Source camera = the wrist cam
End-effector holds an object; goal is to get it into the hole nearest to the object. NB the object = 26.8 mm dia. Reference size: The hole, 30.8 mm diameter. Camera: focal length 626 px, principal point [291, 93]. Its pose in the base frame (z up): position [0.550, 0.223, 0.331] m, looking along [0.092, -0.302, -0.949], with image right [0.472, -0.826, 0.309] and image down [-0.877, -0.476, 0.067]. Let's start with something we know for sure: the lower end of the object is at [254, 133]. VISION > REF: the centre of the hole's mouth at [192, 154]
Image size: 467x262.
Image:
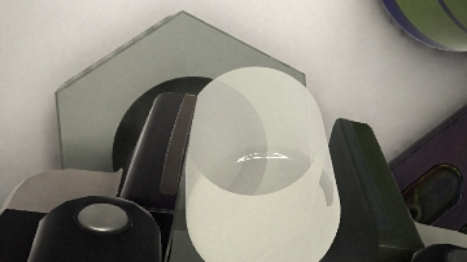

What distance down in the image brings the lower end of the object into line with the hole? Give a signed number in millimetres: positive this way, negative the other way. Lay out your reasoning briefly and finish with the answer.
Leading end at [254, 133], hole at [192, 154]
Gap along the axis ≈ 5.7 mm
Pushed straight in, it lands at [247, 129]
Its miss has a component of 22.1 px up in the image
Scale that way ≈ 4.95 px/mm
Offset = 22.1 / 4.95 = 4.5 mm
Answer: 4.5
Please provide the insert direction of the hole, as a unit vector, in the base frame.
[0.00, 0.00, -1.00]
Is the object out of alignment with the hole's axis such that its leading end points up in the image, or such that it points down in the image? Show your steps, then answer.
Leading end at [254, 133]
30 mm back along its center line: [262, 202]
If it were straight, that would be at [305, 158]
The difference has a component of 42.7 px down in the image
At about 6.64 px/mm, that's 42.7 / 6.64 = 6.4 mm
Its back end leans asin(6.4 / 30) = 12° that way, so its leading end points up in the image
Answer: up
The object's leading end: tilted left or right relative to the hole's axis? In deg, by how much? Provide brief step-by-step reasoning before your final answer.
Leading end at [254, 133]
30 mm back along its center line: [262, 202]
If it were straight, that would be at [305, 158]
The difference has a component of 40.1 px left
At about 6.44 px/mm, that's 40.1 / 6.44 = 6.2 mm
Its back end leans asin(6.2 / 30) = 12° that way, so its leading end points right
Answer: right, 12°
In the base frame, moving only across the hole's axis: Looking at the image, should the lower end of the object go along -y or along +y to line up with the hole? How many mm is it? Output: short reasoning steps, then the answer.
Move right ≈ -11.1 mm, along [0.50, -0.87, 0.00]
Move down in the image ≈ 4.5 mm, along [-0.87, -0.50, 0.00]
y: -11.1 × -0.87 + 4.5 × -0.5 = 7.4 mm
Answer: +y, 7.4 mm
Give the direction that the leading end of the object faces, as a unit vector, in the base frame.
[0.29, -0.07, -0.95]
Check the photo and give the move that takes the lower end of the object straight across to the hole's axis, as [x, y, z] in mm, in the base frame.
[-9.4, 7.5, 0.0]
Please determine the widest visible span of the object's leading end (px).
138 px
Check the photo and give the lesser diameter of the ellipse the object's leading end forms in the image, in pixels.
129 px
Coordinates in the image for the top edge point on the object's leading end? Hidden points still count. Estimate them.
[255, 66]
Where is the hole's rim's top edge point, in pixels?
[192, 76]
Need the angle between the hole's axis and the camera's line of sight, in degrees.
13°
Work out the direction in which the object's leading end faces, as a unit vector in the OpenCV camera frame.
[-0.10, -0.28, 0.95]
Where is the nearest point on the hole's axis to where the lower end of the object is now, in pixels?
[197, 158]
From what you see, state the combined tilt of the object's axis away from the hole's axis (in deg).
17°
